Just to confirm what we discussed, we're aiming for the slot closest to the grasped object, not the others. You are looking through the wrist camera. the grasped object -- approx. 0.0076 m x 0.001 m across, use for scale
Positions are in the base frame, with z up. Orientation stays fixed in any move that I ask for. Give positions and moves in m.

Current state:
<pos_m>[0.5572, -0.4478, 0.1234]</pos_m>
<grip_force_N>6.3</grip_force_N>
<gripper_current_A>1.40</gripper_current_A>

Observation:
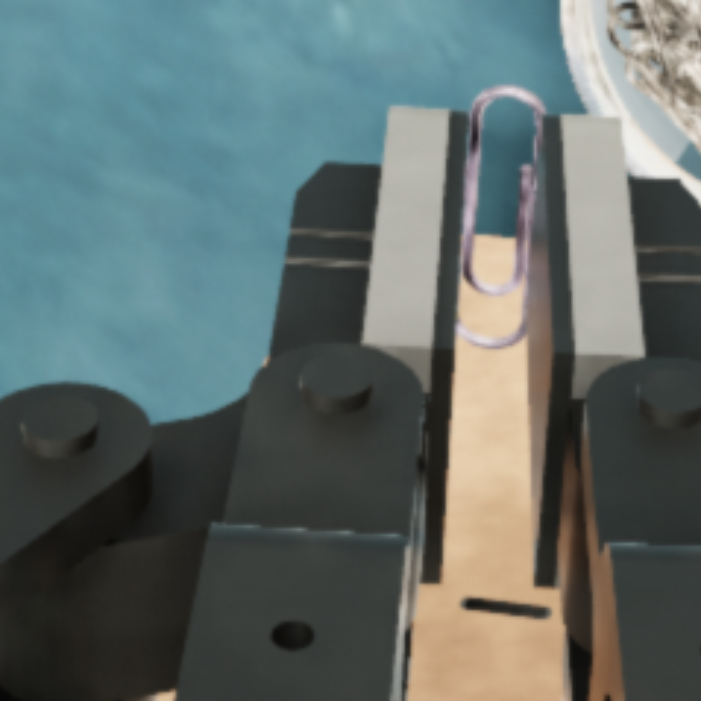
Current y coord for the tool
-0.4478 m
